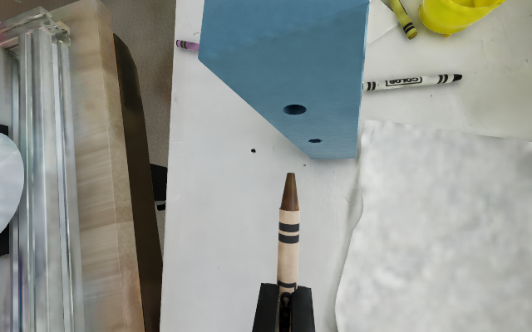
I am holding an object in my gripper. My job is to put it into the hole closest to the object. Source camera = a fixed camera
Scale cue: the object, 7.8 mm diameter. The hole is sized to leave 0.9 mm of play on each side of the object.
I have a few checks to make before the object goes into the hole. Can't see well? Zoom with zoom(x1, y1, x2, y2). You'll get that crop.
zoom(190, 70, 440, 320)
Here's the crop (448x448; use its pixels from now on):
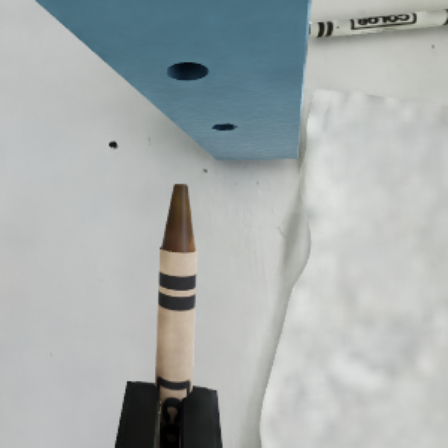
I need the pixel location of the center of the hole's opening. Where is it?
[187, 72]
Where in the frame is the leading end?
[180, 184]
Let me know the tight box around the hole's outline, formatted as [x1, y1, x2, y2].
[165, 62, 208, 80]
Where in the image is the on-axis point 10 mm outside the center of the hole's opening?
[185, 114]
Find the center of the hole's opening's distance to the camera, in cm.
8.1 cm
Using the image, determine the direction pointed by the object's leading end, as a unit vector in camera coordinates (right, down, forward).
[0.04, -1.00, 0.01]
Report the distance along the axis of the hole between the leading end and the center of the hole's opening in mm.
26 mm
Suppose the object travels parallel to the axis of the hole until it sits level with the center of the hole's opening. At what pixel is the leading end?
[185, 67]
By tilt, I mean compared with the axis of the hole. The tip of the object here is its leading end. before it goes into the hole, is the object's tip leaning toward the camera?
yes
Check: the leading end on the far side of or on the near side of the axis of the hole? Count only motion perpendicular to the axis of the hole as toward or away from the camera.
near side
